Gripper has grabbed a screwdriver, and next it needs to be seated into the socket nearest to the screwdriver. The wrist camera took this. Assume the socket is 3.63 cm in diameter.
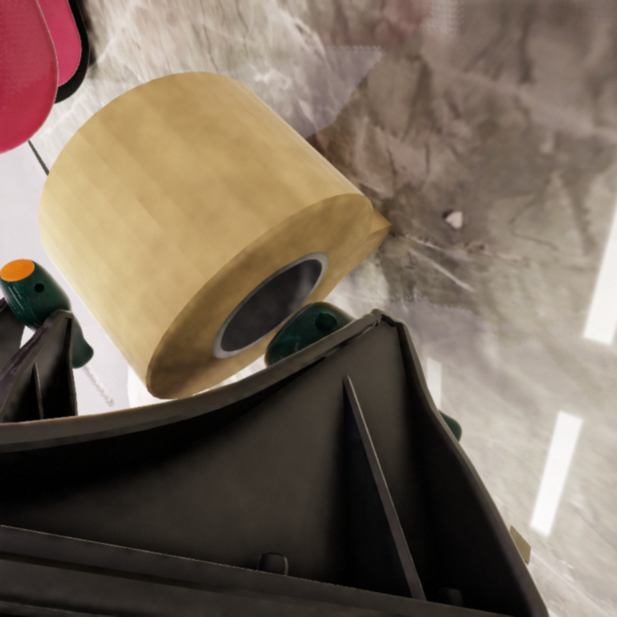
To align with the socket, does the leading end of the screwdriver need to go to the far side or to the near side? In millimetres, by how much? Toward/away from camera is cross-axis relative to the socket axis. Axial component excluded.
near side, 16.0 mm
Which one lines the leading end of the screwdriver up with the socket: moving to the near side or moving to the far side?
near side
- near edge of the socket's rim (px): (258, 290)
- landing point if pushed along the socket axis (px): (281, 319)
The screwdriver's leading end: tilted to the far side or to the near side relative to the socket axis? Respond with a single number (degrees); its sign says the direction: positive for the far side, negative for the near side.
-5
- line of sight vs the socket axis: 73°
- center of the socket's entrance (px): (273, 307)
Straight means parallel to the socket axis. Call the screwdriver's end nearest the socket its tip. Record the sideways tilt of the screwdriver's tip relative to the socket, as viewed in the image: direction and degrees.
Left, 4°
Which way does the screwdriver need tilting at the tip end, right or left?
Right
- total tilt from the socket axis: 7°
